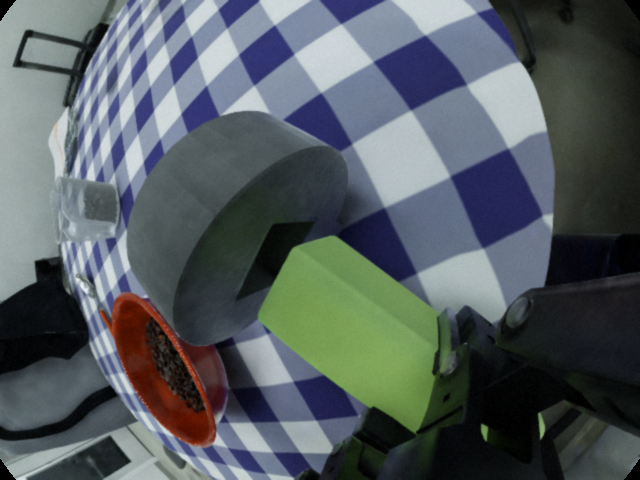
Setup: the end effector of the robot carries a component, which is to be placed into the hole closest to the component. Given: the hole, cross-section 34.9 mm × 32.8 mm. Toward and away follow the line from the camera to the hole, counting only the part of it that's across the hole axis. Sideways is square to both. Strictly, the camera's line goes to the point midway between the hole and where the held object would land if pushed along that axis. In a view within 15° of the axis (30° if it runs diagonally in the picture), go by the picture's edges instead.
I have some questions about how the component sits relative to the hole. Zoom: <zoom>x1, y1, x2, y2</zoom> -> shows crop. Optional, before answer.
<zoom>120, 70, 480, 430</zoom>
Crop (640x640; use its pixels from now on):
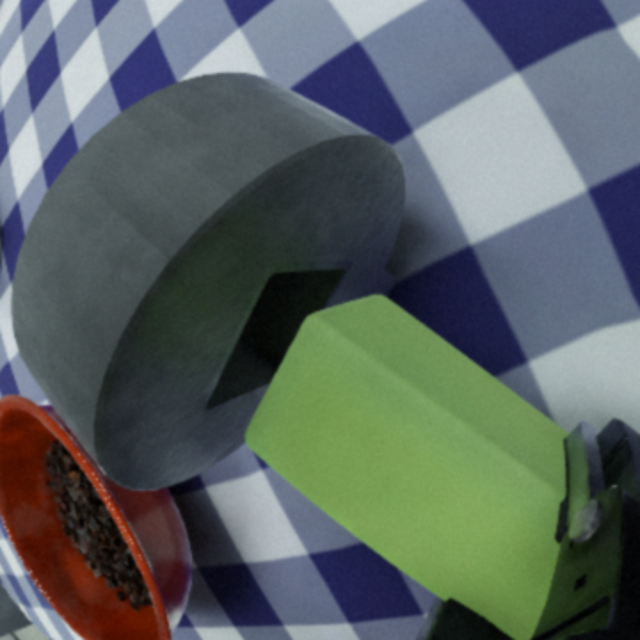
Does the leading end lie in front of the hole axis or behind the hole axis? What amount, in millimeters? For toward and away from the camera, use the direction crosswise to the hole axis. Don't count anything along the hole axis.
5 mm in front
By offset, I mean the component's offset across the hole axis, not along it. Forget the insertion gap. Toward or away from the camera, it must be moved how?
Away from the camera
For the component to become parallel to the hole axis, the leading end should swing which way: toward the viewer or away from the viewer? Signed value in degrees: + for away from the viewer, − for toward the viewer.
1
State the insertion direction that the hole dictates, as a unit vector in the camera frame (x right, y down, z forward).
[-0.77, -0.58, 0.27]
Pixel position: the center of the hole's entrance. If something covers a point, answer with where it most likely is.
(278, 335)
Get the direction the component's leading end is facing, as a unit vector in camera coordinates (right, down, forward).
[-0.78, -0.57, 0.26]
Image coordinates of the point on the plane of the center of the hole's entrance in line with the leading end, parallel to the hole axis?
(272, 328)
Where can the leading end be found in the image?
(308, 358)
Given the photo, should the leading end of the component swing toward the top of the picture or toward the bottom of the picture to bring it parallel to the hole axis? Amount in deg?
0°
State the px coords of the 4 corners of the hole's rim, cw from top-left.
(271, 274), (348, 266), (283, 376), (201, 413)
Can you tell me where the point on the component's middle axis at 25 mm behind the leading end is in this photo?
(407, 435)
